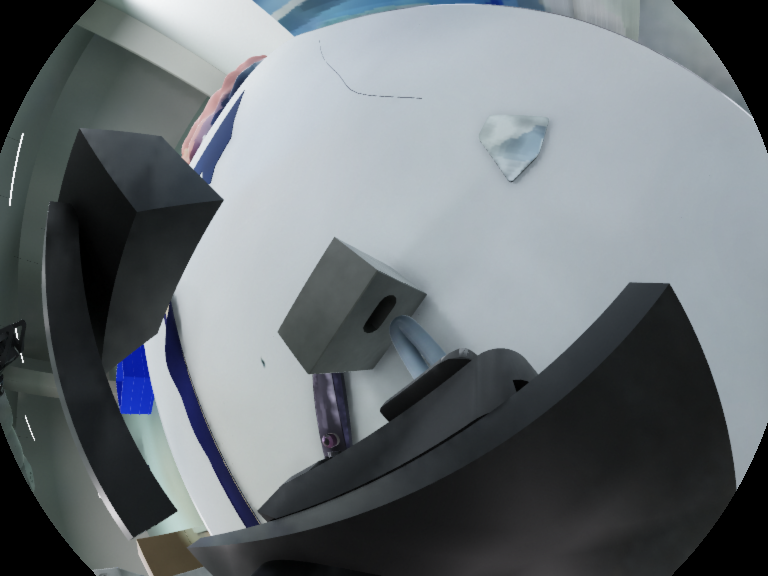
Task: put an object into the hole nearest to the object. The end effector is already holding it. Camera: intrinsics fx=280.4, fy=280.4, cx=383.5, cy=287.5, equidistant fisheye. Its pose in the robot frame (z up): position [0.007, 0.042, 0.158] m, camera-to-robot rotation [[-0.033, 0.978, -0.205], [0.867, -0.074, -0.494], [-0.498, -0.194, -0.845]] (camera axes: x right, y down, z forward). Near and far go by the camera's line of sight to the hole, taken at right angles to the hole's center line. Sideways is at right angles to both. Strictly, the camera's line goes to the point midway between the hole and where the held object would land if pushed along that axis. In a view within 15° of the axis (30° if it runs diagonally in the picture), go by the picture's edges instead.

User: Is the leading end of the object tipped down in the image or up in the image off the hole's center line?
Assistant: Up
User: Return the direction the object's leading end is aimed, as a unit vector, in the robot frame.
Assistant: [-0.76, -0.65, -0.03]
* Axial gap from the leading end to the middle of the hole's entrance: 8 mm
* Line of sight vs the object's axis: 66°
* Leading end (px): [395, 318]
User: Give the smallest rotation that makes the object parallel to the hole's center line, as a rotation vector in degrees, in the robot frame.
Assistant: [-1, 1, 12]
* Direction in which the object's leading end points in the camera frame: [-0.52, -0.69, 0.50]
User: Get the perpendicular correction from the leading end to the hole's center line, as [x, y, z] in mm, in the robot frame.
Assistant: [2.5, -2.0, 1.2]
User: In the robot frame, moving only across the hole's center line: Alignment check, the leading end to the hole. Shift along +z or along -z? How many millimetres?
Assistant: 1 mm +z
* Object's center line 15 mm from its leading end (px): [411, 341]
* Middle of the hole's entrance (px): [380, 314]
